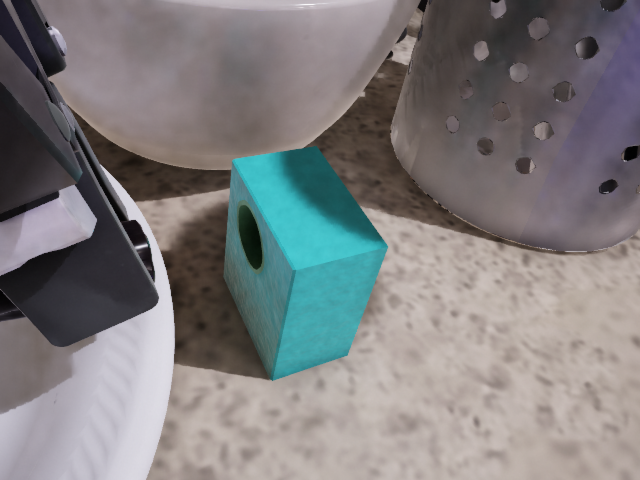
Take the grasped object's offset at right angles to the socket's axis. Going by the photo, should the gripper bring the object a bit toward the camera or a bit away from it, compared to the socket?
A bit away from the camera, 13.6 mm.
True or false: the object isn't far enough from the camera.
True
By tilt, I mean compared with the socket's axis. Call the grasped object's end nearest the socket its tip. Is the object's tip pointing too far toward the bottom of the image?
Yes
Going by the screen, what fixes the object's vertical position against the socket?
Bring it lower
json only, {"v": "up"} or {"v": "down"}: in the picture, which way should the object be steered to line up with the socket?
{"v": "down"}
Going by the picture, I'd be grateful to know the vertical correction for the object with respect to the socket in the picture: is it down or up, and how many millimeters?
Down, 0.8 mm
